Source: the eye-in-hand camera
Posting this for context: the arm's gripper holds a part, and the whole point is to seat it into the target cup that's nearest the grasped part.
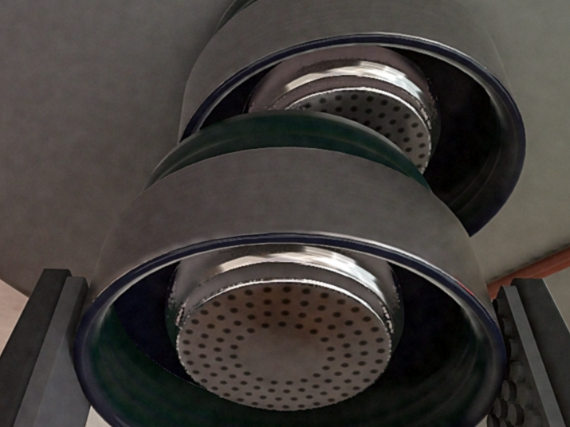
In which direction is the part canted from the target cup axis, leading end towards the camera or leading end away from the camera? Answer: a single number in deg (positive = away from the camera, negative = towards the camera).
+8.5

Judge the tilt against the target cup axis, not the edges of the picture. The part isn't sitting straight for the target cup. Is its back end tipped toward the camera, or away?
Toward

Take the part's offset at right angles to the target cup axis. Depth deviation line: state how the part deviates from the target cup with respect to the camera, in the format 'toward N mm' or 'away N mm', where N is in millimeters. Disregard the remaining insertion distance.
away 6.0 mm

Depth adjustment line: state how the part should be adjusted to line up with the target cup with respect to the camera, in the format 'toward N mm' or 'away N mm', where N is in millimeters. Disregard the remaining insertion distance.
toward 6.0 mm
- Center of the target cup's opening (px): (342, 185)
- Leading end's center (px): (282, 235)
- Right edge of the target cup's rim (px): (513, 173)
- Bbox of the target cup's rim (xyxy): [185, 46, 515, 276]
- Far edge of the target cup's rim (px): (342, 277)
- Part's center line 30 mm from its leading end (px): (281, 354)
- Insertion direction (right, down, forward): [0.05, -0.79, 0.60]
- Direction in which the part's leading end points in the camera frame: [0.07, -0.70, 0.71]
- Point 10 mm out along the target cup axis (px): (346, 222)
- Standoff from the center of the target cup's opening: 7.3 mm
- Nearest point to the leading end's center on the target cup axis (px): (345, 212)
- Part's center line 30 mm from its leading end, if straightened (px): (283, 367)
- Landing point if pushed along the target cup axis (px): (282, 208)
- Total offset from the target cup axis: 14.0 mm
